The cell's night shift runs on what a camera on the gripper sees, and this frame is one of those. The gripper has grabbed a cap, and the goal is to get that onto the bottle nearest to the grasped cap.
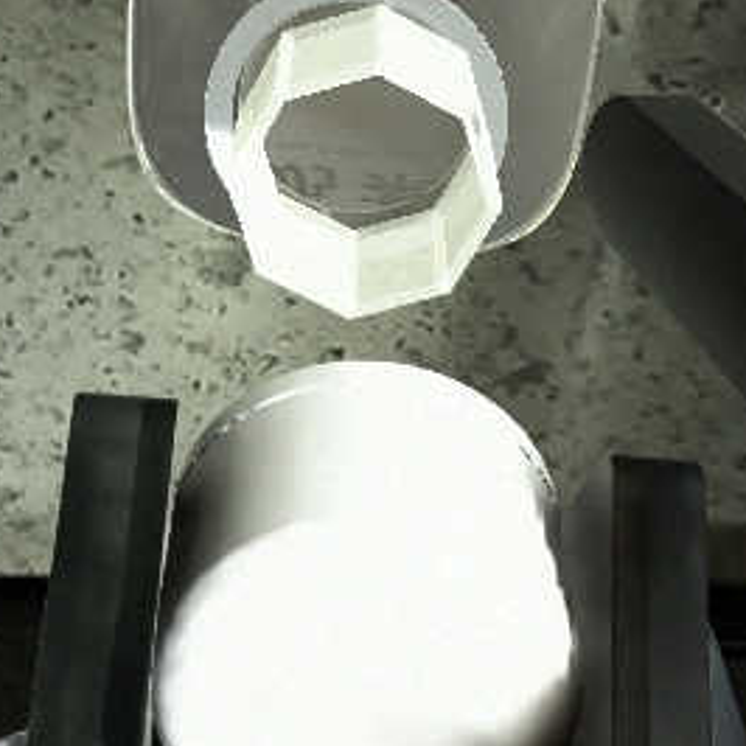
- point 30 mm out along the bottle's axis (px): [368, 337]
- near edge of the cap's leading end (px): [363, 353]
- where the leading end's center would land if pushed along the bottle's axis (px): [363, 332]
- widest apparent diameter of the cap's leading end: 385 px
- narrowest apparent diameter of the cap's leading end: 323 px

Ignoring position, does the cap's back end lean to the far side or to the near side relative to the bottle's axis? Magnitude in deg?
far side, 1°
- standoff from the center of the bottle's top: 35.2 mm
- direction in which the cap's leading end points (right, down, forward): [0.01, -0.48, 0.88]
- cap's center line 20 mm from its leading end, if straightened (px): [368, 682]

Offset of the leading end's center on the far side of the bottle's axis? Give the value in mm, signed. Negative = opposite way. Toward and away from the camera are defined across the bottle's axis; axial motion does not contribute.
+14.6
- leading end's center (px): [366, 527]
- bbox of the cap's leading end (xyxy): [174, 355, 559, 680]
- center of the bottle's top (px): [365, 195]
